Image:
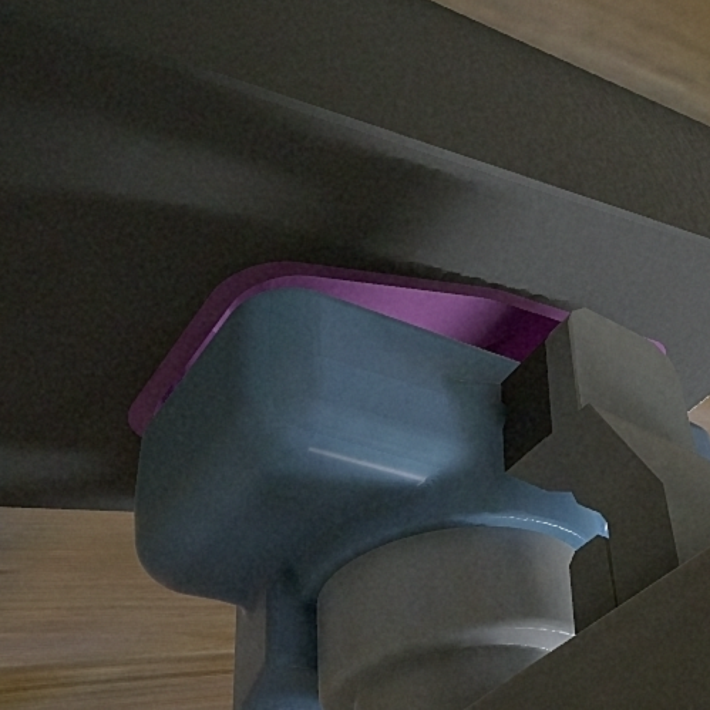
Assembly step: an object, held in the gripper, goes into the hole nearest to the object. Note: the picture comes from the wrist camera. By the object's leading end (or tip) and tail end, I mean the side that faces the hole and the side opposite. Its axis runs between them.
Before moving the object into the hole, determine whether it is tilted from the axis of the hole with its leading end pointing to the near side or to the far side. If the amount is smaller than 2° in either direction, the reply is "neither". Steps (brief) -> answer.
If it were straight, the object would be seen about 63° from end-on
It's seen about 57° from end-on
Its tail end leans 63 - 57 = 6° to the near side, so its leading end points to the far side
Answer: far side
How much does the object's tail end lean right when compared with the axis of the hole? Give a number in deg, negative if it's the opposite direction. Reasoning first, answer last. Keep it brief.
Leading end at (433, 444)
30 mm back along its center line: (458, 631)
If it were straight, that would be at (488, 633)
The difference has a component of 28.7 px left
At about 7.38 px/mm, that's 28.7 / 7.38 = 3.9 mm
Its tail end leans asin(3.9 / 30) = 7° that way, so its leading end points right
Answer: -7
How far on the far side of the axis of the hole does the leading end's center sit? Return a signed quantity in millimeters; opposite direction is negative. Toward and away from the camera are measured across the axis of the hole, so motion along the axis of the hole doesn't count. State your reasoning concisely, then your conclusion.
Leading end at (433, 444), hole at (413, 398)
Gap along the axis ≈ 16.0 mm
Pushed straight in, it lands at (409, 360)
Its miss has a component of 37.7 px to the near side
Scale that way ≈ 2.98 px/mm
Offset = 37.7 / 2.98 = 12.7 mm
Answer: -12.7
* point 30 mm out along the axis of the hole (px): (458, 558)
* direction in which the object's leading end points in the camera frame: [-0.13, -0.70, 0.70]
